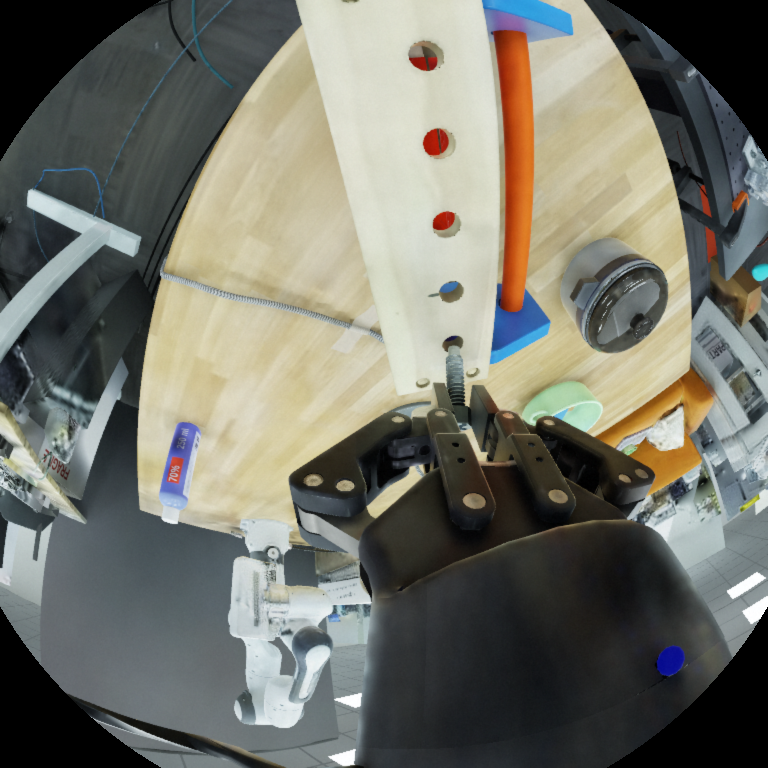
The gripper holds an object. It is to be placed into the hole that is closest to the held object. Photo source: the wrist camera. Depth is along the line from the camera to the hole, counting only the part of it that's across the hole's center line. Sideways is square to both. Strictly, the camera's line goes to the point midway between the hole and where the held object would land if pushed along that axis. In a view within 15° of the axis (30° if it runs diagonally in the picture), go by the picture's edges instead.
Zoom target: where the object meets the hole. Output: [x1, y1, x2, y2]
[400, 310, 500, 410]
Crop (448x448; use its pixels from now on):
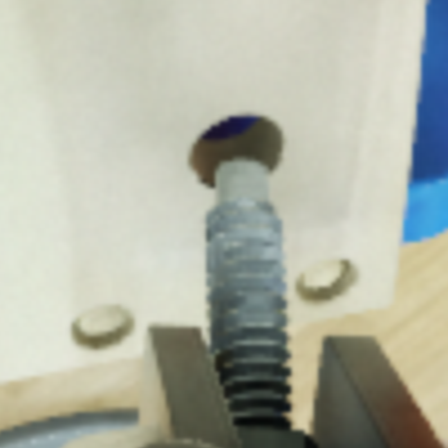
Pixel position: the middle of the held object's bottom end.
[241, 170]
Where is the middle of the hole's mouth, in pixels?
[238, 152]
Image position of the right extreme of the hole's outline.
[284, 135]
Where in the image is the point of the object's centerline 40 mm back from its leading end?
[252, 440]
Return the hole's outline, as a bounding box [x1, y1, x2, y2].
[191, 115, 285, 187]
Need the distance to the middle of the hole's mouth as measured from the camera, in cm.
19.7 cm
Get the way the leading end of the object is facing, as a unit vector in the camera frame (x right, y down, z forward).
[0.06, -0.91, 0.40]
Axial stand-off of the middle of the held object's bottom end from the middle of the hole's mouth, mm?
3.6 mm
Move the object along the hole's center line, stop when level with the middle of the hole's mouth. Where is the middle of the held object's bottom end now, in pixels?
[234, 153]
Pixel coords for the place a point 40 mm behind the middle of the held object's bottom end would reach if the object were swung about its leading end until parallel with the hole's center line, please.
[321, 396]
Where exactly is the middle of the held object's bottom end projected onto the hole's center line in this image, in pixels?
[244, 169]
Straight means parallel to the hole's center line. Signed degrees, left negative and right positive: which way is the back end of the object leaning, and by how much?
-15°
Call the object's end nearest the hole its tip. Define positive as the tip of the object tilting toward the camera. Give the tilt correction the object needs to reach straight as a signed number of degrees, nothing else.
-11
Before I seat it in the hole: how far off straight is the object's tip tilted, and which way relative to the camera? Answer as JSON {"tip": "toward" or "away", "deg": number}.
{"tip": "toward", "deg": 11}
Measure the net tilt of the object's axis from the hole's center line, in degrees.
19 deg
